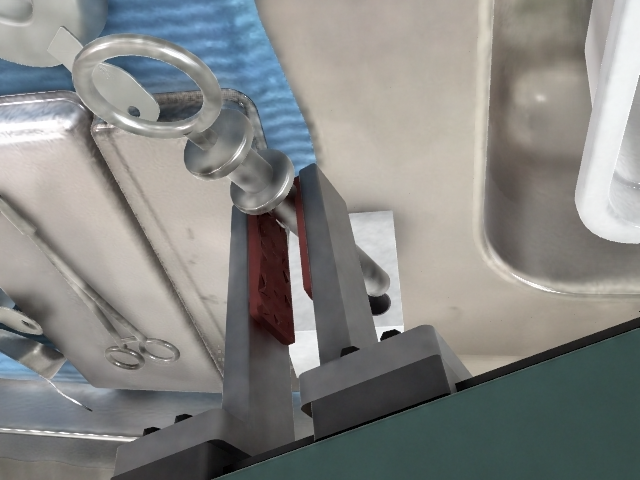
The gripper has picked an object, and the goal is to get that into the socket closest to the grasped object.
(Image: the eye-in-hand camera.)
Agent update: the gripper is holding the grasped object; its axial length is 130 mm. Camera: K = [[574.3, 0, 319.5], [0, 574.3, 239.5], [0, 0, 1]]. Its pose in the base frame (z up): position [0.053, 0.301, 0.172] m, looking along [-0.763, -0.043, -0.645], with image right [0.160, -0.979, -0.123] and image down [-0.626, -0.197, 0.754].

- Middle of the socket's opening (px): [374, 302]
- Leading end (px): [378, 284]
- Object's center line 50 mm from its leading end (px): [309, 226]
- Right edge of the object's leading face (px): [391, 281]
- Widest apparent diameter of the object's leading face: 28 px
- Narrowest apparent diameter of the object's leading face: 24 px
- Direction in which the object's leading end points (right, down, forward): [0.48, 0.40, 0.78]
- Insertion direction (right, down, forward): [0.12, 0.66, 0.74]
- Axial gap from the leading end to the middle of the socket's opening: 18.6 mm
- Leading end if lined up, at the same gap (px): [372, 273]
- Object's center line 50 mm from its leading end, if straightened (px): [371, 182]
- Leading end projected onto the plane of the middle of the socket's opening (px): [381, 314]

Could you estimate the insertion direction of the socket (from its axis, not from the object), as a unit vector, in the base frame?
[-0.96, -0.28, 0.00]

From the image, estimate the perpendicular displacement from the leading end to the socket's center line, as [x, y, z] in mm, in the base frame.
[-0.8, 2.7, -5.1]

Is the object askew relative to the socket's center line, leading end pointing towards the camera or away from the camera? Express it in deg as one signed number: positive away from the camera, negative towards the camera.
13.6

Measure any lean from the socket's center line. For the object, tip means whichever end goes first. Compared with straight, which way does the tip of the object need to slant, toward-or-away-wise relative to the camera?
Toward the camera

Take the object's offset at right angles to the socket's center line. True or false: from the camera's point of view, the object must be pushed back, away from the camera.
True

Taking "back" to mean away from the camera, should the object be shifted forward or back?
back

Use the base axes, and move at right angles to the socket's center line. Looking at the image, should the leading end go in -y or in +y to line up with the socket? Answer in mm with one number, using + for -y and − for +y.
-2.7

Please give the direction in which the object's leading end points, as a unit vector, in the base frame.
[-0.77, -0.58, -0.26]

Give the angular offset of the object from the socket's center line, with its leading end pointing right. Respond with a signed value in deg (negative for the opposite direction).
21.9

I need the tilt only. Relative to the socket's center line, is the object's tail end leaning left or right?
Left
